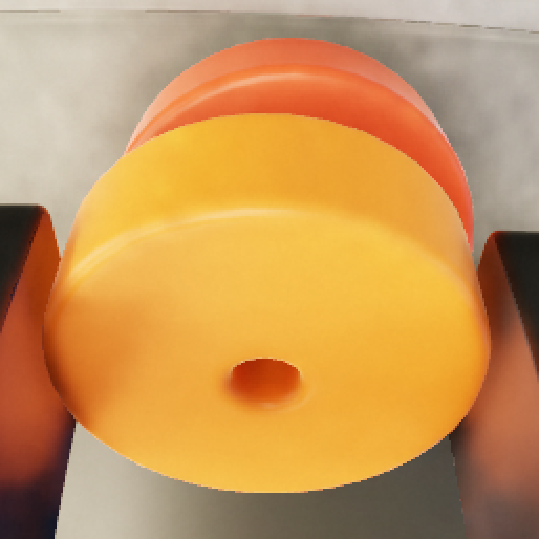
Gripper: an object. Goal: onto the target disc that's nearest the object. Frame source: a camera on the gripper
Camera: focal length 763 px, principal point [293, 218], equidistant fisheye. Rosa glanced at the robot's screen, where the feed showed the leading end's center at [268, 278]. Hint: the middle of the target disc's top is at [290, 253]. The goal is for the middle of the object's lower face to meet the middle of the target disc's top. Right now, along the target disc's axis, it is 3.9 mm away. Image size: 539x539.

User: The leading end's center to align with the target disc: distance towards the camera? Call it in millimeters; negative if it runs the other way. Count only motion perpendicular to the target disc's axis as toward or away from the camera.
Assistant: 0
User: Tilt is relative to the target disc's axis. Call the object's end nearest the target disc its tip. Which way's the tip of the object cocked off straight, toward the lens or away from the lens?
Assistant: Toward
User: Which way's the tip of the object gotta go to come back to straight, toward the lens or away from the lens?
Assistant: Away
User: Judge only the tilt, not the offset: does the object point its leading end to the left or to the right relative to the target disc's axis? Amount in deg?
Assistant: 0 degrees
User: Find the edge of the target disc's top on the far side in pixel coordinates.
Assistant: [287, 399]
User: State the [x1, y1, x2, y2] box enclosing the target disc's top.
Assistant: [102, 71, 478, 398]
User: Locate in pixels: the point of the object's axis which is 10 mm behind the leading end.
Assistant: [265, 371]
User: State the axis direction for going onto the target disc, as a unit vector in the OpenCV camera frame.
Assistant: [-0.01, -0.45, 0.89]
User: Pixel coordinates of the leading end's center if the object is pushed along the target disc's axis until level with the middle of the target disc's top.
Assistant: [268, 255]
